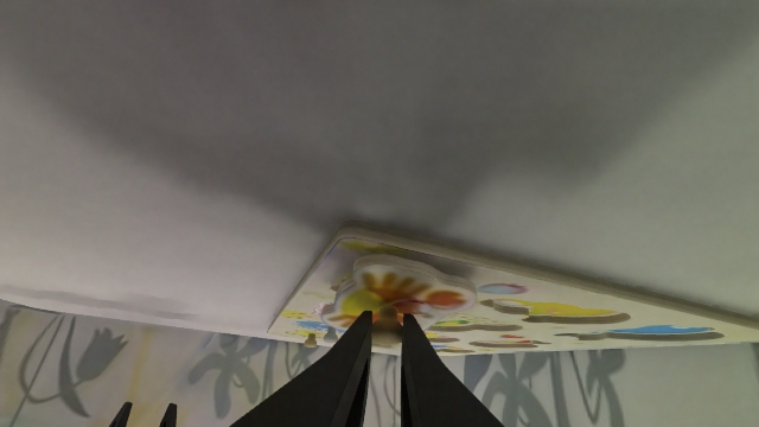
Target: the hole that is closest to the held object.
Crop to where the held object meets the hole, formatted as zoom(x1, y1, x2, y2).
zoom(280, 110, 570, 400)
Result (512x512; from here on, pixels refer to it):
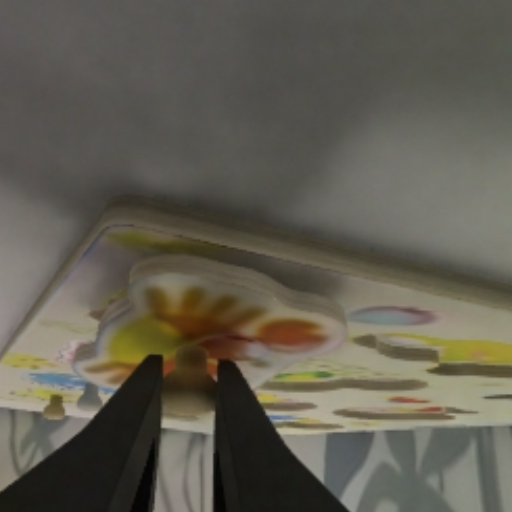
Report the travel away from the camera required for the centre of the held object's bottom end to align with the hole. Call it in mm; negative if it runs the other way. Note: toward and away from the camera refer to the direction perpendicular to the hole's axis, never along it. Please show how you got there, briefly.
Leading end at [199, 338], hole at [201, 312]
Gap along the axis ≈ 9.1 mm
Pushed straight in, it lands at [202, 296]
Its miss has a component of 16.0 px nearer to the camera
Scale that way ≈ 1.17 px/mm
Offset = 16.0 / 1.17 = 13.7 mm
Answer: 13.7
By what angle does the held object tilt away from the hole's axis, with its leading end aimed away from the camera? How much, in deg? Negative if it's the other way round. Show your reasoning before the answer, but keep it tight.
If it were straight, the held object would be seen about 78° from end-on
It's seen about 65° from end-on
Its rear end leans 78 - 65 = 13° nearer to the camera, so its leading end points further from the camera
Answer: 13
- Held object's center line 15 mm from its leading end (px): [194, 411]
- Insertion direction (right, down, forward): [0.09, -0.89, 0.45]
